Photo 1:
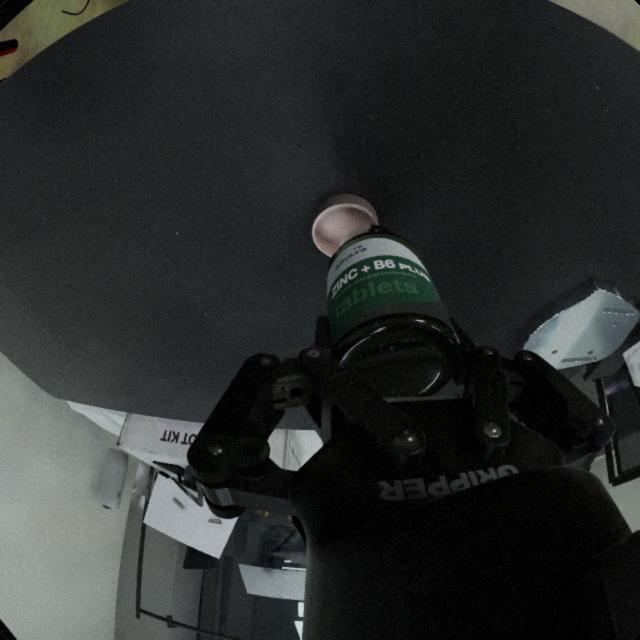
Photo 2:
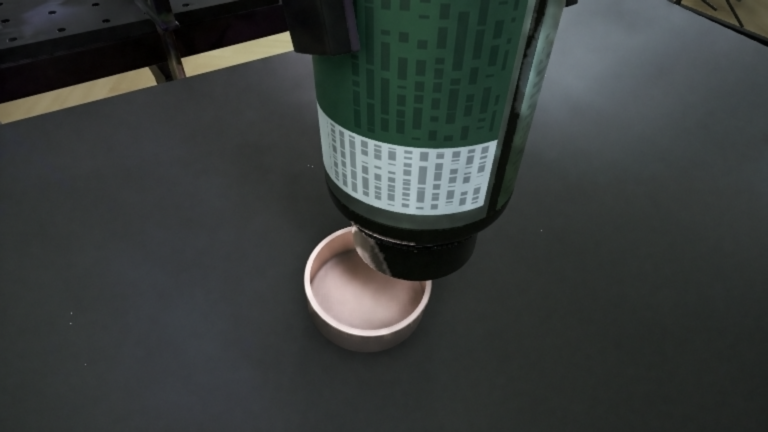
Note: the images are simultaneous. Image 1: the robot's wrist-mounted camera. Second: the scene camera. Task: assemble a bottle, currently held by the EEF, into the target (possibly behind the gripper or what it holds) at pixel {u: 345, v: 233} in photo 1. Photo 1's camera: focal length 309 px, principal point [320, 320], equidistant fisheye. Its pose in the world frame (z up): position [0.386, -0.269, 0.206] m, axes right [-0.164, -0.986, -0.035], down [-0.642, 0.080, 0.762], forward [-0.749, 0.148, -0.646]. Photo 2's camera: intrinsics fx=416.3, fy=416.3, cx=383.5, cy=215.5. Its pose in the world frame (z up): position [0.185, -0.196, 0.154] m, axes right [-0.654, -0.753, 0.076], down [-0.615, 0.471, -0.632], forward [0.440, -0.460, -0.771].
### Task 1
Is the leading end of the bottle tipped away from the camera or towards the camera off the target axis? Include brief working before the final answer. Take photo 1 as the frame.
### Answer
If it were straight, the bottle would be seen about 38° from end-on
It's seen about 29° from end-on
Its back end leans 38 - 29 = 9° towards the camera, so its leading end points away from the camera
Answer: Away

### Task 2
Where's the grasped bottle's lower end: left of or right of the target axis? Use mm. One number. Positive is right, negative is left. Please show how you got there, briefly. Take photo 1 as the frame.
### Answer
Leading end at [370, 254], target at [345, 233]
Gap along the axis ≈ 21.4 mm
Pushed straight in, it lands at [367, 237]
Its miss has a component of 21.4 px right
Scale that way ≈ 1.27 px/mm
Offset = 21.4 / 1.27 = 16.9 mm
Answer: 16.9

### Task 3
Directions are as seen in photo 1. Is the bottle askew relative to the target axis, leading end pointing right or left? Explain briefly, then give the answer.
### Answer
Leading end at [370, 254]
50 mm back along its center line: [379, 293]
If it were straight, that would be at [376, 303]
The difference has a component of 3.4 px right
At about 1.62 px/mm, that's 3.4 / 1.62 = 2.1 mm
Its back end leans asin(2.1 / 50) = 2° that way, so its leading end points left
Answer: Left

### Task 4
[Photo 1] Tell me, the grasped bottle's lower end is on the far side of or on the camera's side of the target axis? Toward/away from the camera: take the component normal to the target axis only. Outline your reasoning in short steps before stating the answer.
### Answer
Photo 1: leading end at [370, 254], target at [345, 233]
Photo 2: leading end at [413, 233], target at [368, 275]
Let g be the gap along the axis, d the offset away from photo 1's camera, and s the offset to the right in photo 1
s ≈ 16.8 mm
In photo 1 it looks 15.8 mm out along the axis: 0.56 g + 0.83 d - 0.05 s = 15.8
In photo 2 it looks 17.5 mm out along the axis: 0.52 g - 0.62 d + 0.59 s = 17.5
Solving: g = 21.3 mm, d = 5.7 mm
Answer: Far side
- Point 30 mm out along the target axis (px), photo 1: [347, 257]
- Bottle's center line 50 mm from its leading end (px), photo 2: [422, 119]
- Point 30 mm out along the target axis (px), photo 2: [372, 231]
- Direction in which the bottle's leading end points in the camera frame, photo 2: [-0.01, 0.74, 0.67]
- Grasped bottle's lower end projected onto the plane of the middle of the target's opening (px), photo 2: [407, 263]

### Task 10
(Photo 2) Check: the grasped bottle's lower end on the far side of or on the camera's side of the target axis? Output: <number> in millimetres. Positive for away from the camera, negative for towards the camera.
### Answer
8.8

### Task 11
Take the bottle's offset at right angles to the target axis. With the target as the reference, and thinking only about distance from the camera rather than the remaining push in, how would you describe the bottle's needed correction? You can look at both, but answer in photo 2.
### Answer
Closer to the camera
